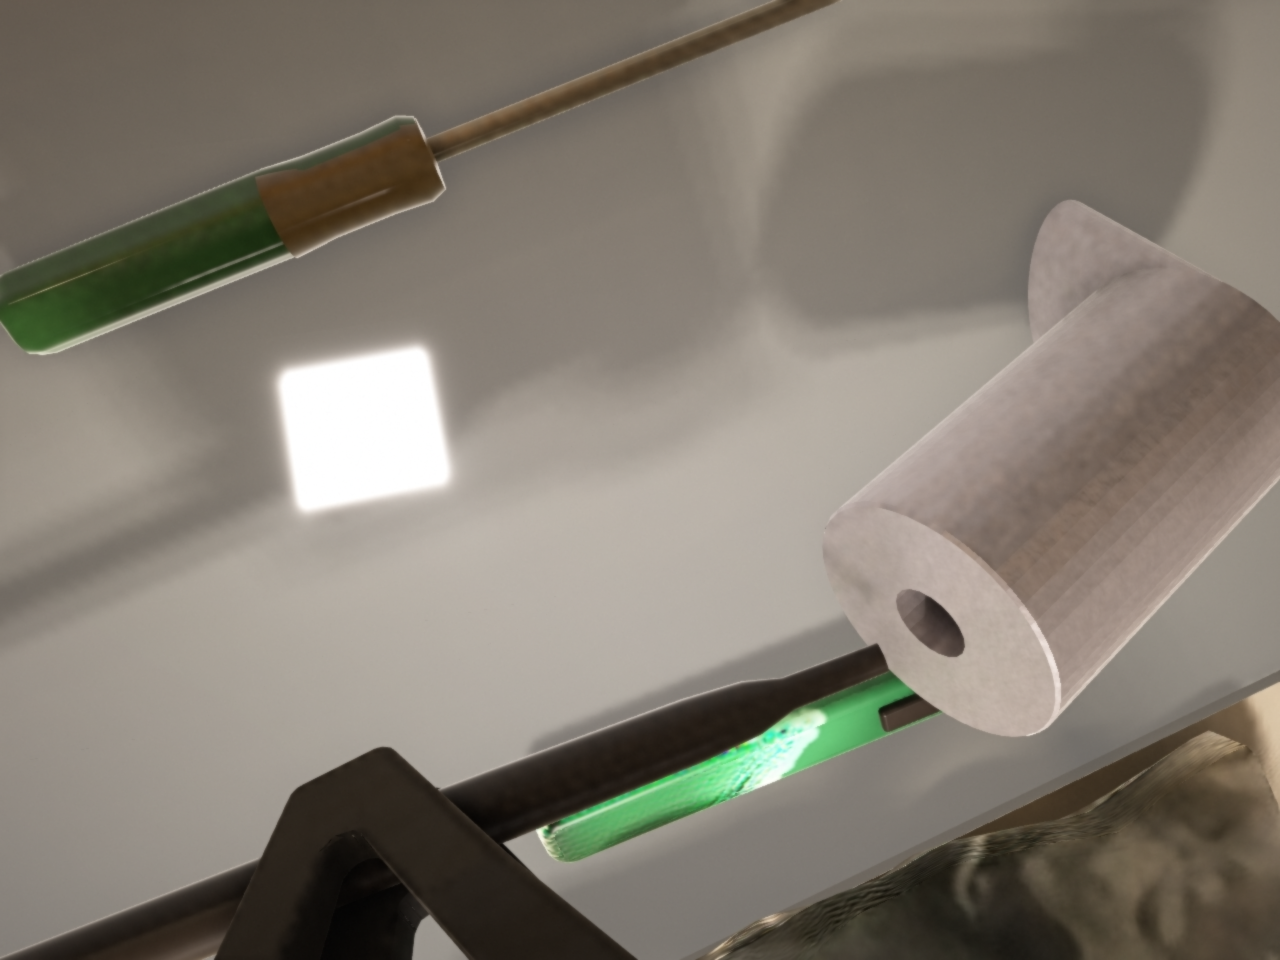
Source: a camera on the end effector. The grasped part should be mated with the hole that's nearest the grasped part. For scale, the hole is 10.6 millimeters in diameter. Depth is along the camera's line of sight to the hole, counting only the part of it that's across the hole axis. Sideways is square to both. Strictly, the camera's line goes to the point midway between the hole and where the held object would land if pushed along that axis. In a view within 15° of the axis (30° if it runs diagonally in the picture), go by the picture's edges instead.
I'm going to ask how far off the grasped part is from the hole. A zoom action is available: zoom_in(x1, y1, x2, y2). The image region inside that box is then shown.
zoom_in(670, 470, 1090, 890)
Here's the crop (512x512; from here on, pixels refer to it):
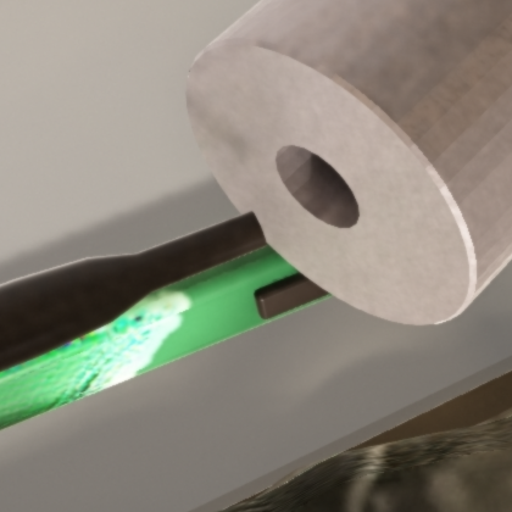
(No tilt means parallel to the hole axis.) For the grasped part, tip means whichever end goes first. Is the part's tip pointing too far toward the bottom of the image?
Yes
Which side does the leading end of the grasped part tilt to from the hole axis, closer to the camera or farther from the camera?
closer
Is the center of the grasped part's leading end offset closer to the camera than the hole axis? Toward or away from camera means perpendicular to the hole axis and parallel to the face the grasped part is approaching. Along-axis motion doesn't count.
no
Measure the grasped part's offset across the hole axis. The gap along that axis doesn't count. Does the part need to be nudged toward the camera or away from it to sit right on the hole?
Toward it
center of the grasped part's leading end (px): (259, 228)
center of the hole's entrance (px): (316, 186)
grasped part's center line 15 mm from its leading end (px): (126, 279)
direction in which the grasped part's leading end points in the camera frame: [0.93, -0.36, -0.01]
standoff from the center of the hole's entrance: 5.5 mm
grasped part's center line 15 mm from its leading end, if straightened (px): (161, 320)
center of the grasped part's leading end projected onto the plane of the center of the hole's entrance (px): (292, 196)
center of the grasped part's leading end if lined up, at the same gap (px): (281, 219)
